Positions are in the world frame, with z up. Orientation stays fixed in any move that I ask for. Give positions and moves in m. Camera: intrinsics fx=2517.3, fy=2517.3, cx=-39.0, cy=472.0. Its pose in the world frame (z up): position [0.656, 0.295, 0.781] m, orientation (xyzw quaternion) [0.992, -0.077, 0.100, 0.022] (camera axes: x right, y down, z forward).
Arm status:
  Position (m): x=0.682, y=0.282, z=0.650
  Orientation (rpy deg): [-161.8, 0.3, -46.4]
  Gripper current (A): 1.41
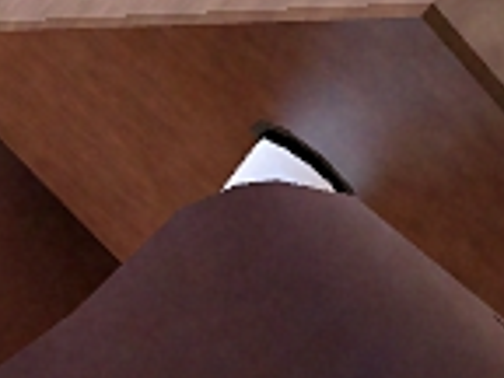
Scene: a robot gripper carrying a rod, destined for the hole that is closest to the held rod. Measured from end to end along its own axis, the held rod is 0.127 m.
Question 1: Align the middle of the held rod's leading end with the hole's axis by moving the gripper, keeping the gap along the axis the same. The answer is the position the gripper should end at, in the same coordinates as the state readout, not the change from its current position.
x=0.682, y=0.282, z=0.648
